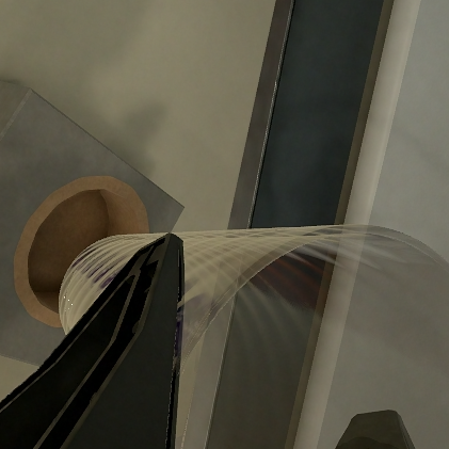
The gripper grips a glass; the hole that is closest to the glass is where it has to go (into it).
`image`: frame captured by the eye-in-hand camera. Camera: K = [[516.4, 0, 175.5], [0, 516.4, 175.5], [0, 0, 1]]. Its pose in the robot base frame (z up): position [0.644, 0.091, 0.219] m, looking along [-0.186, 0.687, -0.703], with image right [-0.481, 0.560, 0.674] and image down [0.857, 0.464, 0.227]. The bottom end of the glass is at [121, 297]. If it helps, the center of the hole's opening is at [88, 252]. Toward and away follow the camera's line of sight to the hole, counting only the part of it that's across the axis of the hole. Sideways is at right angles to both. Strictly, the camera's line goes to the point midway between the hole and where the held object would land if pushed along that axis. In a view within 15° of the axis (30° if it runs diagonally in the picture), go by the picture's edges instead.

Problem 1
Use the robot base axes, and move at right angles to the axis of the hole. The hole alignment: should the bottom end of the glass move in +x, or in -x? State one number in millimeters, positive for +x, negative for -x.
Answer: -9.9
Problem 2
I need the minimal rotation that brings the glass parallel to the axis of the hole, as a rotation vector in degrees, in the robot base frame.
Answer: [-25, 2, 0]
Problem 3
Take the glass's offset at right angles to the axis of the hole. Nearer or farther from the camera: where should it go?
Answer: nearer
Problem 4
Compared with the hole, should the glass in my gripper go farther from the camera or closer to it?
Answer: It should go closer to the camera.
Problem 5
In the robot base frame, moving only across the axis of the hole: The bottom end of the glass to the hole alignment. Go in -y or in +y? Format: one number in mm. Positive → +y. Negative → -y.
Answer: -8.8
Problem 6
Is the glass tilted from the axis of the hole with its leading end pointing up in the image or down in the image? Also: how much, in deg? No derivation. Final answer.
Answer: Down, 1 degree
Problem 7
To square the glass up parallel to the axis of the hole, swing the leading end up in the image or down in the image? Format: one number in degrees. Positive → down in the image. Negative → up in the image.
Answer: -1
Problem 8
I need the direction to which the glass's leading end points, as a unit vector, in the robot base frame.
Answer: [0.04, 0.42, -0.91]
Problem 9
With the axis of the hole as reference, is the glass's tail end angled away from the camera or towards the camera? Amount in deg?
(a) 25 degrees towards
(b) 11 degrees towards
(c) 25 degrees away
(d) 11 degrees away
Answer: a
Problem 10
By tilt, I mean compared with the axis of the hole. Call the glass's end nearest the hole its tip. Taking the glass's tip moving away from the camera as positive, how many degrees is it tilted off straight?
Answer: 25°
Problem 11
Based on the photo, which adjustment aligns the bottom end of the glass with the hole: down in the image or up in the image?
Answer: Up
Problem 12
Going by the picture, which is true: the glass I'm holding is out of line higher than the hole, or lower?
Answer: lower
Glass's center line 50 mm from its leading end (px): [162, 323]
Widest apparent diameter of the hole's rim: 135 px
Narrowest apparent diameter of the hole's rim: 101 px
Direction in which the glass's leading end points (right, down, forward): [-0.39, 0.03, 0.92]
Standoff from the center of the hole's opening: 25.8 mm
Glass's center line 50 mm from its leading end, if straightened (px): [199, 348]
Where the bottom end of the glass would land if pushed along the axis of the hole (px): [90, 277]
